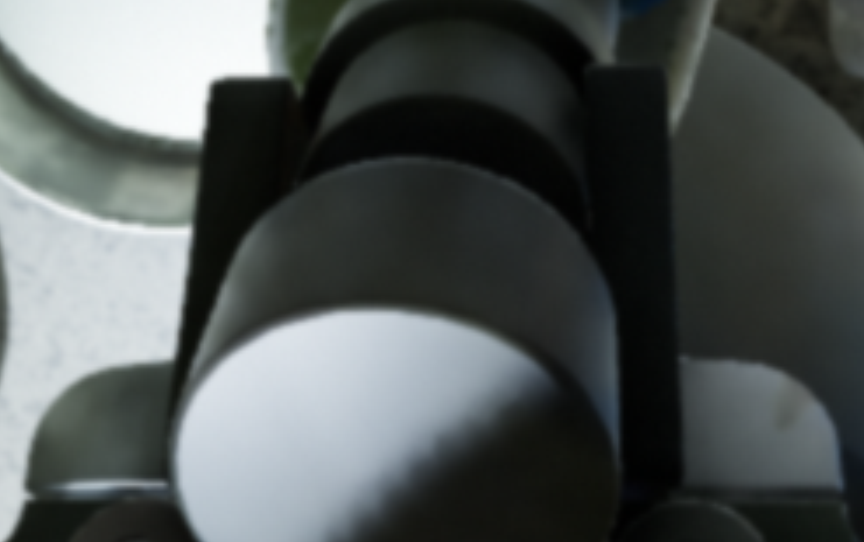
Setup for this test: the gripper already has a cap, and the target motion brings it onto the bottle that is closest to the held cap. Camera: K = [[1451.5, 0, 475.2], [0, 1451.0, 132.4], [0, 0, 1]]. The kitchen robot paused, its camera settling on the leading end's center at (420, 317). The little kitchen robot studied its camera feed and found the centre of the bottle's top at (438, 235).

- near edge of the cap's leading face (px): (455, 155)
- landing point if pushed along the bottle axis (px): (430, 271)
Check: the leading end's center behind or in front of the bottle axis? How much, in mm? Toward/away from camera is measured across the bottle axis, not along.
behind, 3.5 mm
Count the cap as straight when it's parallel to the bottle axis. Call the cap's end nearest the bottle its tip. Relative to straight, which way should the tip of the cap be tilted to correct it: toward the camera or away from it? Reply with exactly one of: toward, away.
away
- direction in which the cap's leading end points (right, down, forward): [0.07, -0.49, 0.87]
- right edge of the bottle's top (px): (588, 266)
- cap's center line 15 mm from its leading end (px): (398, 447)
